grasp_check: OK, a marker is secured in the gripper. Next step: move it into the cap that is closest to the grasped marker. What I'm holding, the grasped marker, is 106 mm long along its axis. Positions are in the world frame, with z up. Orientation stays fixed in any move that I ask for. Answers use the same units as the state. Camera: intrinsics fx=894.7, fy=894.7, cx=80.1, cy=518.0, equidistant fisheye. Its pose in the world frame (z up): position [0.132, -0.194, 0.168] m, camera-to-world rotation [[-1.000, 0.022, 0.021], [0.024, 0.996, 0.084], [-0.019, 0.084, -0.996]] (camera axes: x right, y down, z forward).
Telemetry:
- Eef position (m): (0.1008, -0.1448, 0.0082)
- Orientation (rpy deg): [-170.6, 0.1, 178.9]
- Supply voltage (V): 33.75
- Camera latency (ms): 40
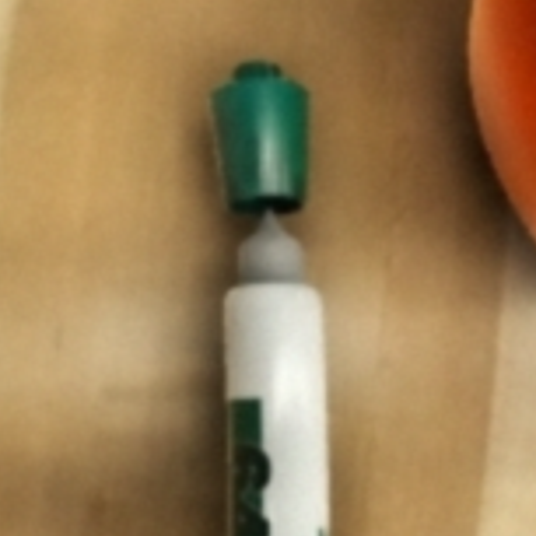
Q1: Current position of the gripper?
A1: (0.1008, -0.1448, 0.0082)
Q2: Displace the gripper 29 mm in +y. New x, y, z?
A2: (0.1008, -0.1158, 0.0082)
